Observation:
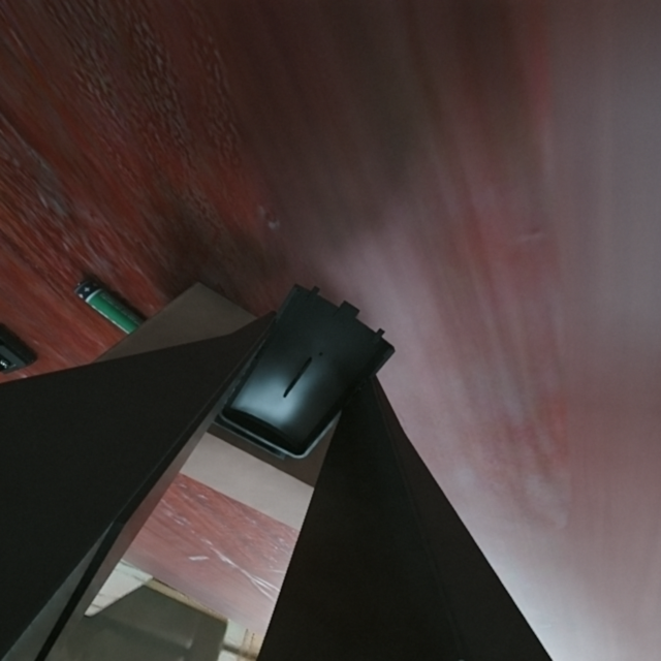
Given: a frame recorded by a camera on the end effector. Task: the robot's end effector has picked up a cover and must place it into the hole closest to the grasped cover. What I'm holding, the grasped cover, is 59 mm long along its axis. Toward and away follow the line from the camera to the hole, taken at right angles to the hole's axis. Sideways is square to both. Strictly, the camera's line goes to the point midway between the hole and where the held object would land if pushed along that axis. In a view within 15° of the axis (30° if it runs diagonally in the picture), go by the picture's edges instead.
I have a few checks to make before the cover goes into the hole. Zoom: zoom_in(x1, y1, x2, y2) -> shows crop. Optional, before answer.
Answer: zoom_in(180, 260, 480, 560)
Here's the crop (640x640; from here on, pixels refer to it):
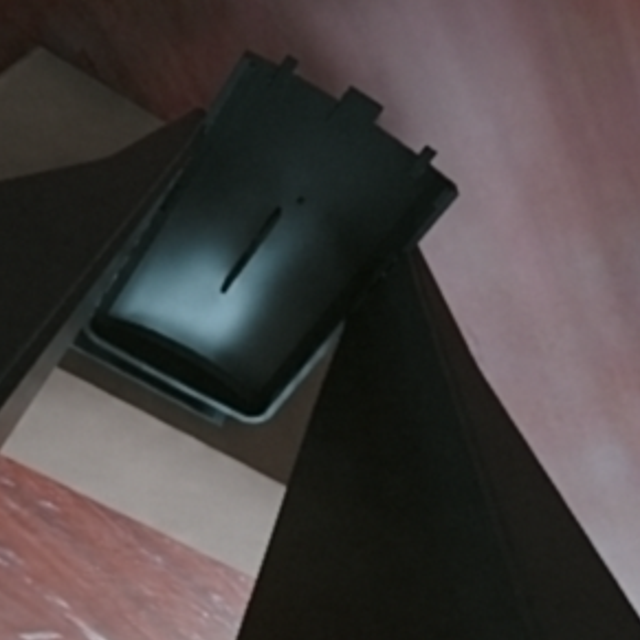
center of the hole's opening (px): (128, 342)
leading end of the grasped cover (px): (173, 368)
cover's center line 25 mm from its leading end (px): (245, 268)
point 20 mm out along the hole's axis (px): (170, 284)
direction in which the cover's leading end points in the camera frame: [-0.55, 0.76, 0.35]
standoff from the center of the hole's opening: 3.3 mm
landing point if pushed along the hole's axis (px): (166, 376)
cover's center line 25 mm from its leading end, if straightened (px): (236, 295)

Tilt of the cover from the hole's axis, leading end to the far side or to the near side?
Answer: near side

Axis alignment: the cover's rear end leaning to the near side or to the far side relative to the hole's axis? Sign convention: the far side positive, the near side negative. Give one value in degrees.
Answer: 14

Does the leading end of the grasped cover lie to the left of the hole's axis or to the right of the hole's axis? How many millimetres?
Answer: right, 9.1 mm

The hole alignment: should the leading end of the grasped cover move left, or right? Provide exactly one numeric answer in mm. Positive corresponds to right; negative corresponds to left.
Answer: -9.1
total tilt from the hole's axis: 14°
